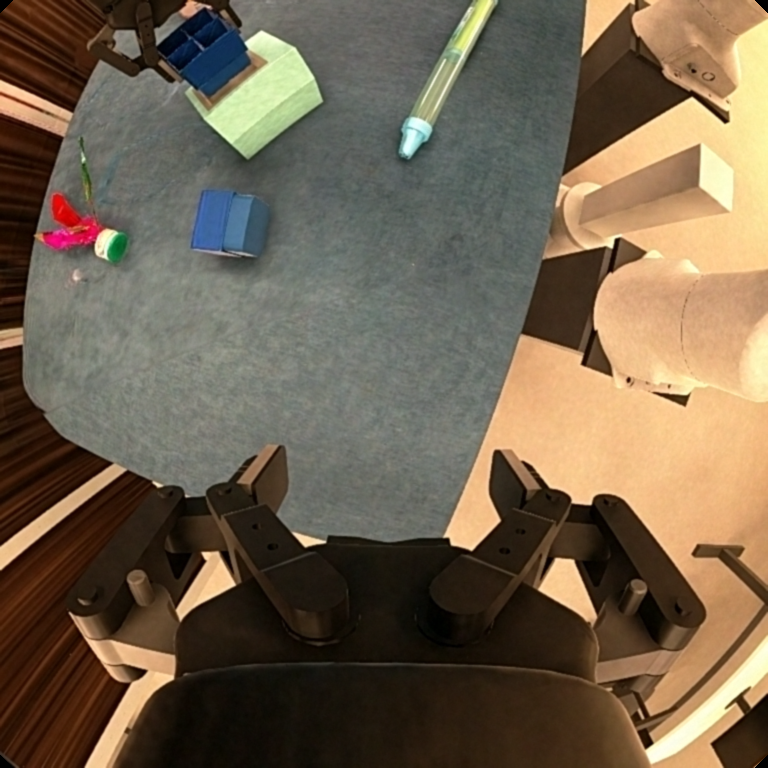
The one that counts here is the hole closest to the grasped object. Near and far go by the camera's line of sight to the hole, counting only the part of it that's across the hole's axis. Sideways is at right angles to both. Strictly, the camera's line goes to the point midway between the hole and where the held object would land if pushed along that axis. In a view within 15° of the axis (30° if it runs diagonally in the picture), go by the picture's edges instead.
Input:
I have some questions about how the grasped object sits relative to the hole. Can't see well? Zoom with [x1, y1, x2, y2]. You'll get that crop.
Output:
[140, 0, 280, 140]
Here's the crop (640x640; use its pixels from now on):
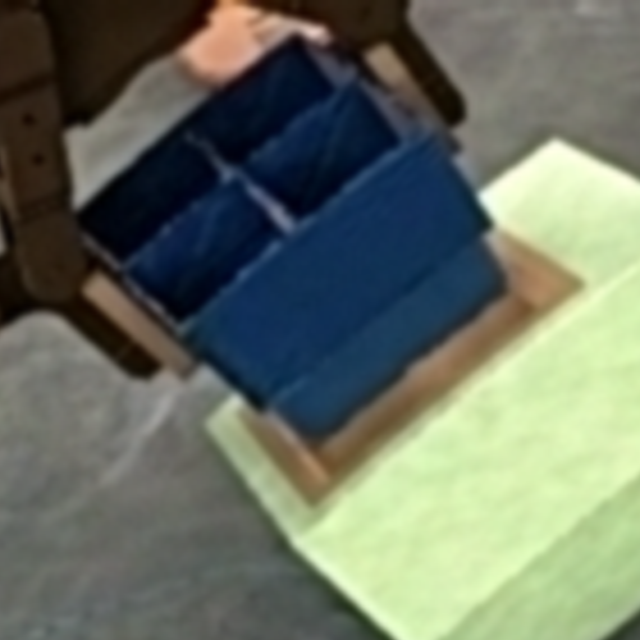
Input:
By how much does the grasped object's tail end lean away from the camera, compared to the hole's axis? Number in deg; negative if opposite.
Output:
-19
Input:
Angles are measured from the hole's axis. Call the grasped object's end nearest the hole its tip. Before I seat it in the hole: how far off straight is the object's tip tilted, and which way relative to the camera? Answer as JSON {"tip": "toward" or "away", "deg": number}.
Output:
{"tip": "away", "deg": 19}
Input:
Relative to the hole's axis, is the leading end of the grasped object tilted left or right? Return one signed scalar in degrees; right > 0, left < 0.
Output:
-1
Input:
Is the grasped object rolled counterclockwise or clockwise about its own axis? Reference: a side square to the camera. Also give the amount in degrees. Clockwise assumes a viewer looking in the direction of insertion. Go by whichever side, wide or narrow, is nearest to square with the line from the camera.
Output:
Counterclockwise, 4°
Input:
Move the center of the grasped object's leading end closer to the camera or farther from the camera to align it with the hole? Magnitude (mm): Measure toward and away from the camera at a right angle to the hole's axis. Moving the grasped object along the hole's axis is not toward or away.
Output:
Unclear from this view: probably between 10.0 mm closer and 2.0 mm farther. I'd look again from closer, or from another side.
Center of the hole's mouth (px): [396, 347]
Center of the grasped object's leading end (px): [355, 308]
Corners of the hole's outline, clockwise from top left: [255, 402], [464, 230], [559, 293], [324, 484]
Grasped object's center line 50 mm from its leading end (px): [256, 193]
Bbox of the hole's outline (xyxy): [255, 230, 559, 484]
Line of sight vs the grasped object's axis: 47°
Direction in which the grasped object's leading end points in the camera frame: [0.05, -0.20, 0.98]
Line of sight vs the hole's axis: 65°
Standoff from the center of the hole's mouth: 14.9 mm
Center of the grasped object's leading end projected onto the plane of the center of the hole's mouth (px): [390, 346]
